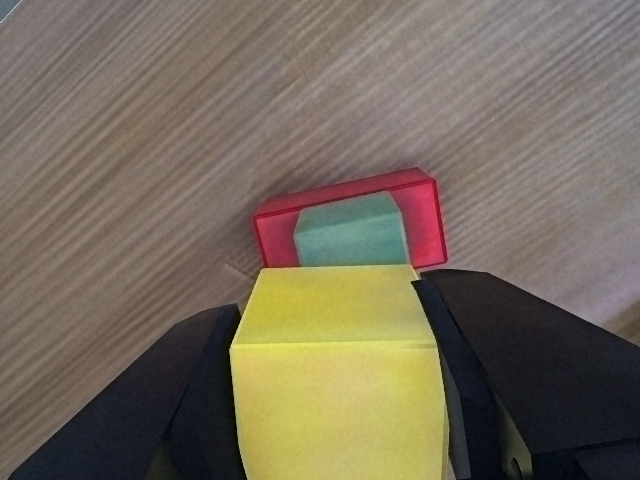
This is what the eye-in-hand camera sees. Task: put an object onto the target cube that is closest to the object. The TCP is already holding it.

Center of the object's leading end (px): (337, 333)
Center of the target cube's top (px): (357, 274)
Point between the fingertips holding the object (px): (339, 351)
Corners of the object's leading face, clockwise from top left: (260, 267), (412, 262), (409, 395), (269, 398)
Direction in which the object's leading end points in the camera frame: [0.01, -0.28, 0.96]
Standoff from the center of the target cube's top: 33.4 mm
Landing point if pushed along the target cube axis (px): (337, 274)

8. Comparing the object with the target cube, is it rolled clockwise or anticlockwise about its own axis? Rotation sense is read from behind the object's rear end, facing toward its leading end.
Clockwise

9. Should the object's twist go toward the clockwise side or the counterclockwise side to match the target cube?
counterclockwise

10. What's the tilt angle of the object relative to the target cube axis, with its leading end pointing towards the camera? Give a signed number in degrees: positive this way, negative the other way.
0

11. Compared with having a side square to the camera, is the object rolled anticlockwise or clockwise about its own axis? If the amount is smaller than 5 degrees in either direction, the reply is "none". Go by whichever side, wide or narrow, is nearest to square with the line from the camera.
none

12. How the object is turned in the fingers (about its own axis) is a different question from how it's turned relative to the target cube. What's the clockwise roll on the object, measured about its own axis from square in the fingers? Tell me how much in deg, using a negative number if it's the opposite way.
10

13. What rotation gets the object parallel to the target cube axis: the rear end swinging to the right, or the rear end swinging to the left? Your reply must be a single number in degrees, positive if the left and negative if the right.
1
